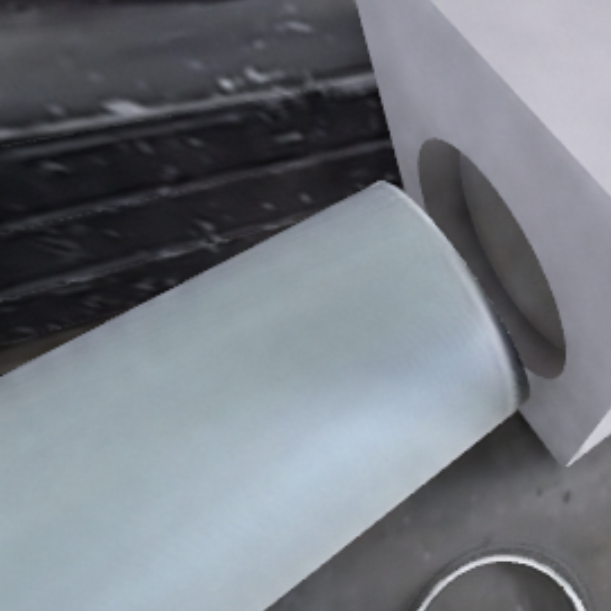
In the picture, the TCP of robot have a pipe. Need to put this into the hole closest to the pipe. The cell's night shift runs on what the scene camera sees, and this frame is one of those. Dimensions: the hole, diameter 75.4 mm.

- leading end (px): (455, 302)
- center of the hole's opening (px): (488, 273)
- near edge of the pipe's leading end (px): (486, 287)
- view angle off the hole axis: 72.6°
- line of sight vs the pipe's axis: 78.2°
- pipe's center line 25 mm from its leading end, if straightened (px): (377, 344)
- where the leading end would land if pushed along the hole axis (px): (488, 283)
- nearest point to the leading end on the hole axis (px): (453, 292)

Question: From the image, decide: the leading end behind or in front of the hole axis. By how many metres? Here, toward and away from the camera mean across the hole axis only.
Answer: Hard to tell from this view: probably between 0.0020 m in front and 0.0080 m behind. I'd look again from closer, or from another side.

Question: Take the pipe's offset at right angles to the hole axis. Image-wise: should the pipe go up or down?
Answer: Up

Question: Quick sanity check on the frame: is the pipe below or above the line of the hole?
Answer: Below

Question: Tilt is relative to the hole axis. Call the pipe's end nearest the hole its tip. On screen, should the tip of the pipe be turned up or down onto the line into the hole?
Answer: down
